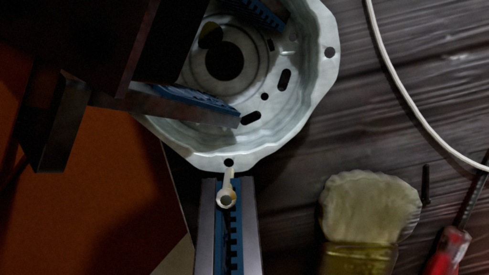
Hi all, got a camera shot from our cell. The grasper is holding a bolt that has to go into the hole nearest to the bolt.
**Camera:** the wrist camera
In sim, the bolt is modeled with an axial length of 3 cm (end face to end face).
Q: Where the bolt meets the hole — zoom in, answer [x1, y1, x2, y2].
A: [180, 130, 280, 230]
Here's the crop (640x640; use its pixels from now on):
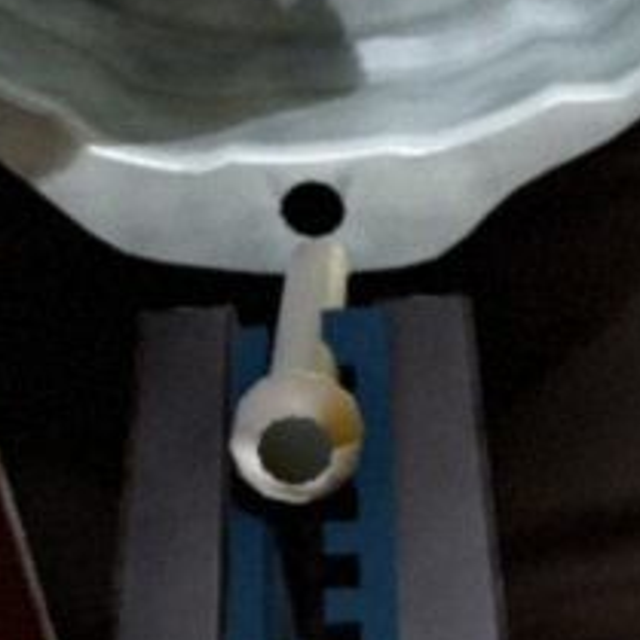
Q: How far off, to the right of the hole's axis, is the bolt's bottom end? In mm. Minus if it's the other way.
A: 1.0
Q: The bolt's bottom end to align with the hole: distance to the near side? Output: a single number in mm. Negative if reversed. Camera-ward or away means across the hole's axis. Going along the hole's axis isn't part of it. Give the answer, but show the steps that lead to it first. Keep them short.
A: Leading end at (318,262), hole at (312,212)
Gap along the axis ≈ 2.0 mm
Pushed straight in, it lands at (319,253)
Its miss has a component of 39.6 px to the far side
Scale that way ≈ 13.27 px/mm
Offset = 39.6 / 13.27 = 3.0 mm
So: 3.0
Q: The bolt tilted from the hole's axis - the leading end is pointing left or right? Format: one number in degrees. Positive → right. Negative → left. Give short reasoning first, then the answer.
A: Leading end at (318,262)
30 mm back along its center line: (295,449)
If it were straight, that would be at (291,439)
The difference has a component of 5.7 px right
At about 18.23 px/mm, that's 5.7 / 18.23 = 0.3 mm
Its tail end leans asin(0.3 / 30) = 1° that way, so its leading end points left
So: -1
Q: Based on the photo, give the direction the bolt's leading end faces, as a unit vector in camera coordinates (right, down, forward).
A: [-0.01, -0.23, 0.97]
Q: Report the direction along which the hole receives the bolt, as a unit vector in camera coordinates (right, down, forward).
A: [0.00, -0.21, 0.98]
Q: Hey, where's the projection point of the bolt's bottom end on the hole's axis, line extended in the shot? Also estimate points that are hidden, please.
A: (310,220)
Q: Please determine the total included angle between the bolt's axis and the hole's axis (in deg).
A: 1°
